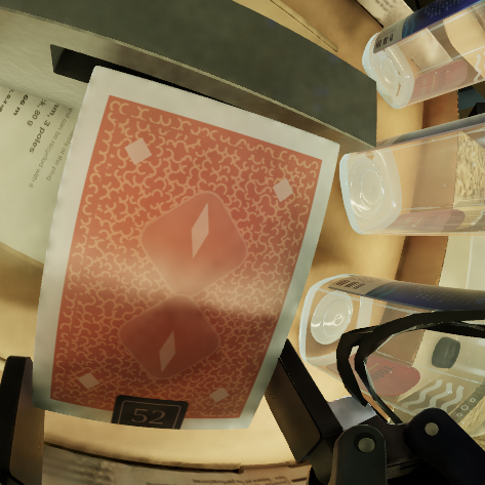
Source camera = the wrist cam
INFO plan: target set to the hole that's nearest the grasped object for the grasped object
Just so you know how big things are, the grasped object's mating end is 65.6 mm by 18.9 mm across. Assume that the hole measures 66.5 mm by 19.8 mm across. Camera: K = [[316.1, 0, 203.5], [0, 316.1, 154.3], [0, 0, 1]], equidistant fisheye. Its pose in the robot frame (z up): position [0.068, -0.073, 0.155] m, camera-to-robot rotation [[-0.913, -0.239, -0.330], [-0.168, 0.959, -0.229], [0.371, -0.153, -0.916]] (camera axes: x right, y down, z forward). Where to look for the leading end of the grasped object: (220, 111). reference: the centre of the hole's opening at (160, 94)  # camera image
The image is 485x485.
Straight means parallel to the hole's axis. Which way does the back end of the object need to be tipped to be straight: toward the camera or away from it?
The back end needs to be tipped toward the camera.

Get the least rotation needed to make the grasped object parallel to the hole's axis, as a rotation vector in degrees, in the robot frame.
[9, 0, -1]

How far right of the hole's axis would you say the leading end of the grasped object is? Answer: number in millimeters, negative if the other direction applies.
17

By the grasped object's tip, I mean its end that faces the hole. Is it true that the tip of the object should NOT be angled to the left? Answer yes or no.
no

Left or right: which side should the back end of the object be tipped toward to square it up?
Right

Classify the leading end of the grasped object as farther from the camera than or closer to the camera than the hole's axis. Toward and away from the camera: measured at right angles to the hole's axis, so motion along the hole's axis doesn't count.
closer

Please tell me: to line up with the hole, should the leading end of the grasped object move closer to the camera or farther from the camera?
farther

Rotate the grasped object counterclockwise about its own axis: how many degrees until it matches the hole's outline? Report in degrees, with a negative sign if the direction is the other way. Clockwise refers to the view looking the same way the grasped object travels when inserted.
-6

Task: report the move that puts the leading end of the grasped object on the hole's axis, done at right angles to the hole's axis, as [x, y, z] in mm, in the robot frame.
[14.4, -0.6, -12.9]

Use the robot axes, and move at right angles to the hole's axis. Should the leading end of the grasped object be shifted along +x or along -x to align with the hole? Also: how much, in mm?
+x, 14 mm

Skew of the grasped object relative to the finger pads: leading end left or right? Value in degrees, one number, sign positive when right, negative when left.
16
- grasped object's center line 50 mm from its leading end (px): (173, 294)
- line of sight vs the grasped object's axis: 77°
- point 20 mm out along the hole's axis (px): (142, 159)
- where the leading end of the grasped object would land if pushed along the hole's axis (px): (223, 96)
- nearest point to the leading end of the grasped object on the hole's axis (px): (156, 107)
